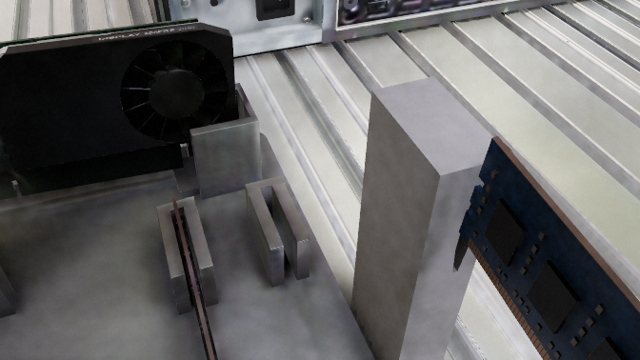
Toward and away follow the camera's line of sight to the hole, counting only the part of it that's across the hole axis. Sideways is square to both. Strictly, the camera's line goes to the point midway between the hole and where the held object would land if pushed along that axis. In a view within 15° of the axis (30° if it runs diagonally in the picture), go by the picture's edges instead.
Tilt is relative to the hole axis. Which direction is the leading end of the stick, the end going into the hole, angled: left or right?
right
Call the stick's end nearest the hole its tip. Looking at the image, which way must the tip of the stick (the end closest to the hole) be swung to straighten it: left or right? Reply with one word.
left
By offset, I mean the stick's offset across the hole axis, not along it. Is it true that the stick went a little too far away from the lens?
No
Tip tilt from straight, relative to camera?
2° toward the camera.
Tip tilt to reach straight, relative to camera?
2° away from the camera.
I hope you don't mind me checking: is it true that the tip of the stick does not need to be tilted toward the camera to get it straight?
Yes
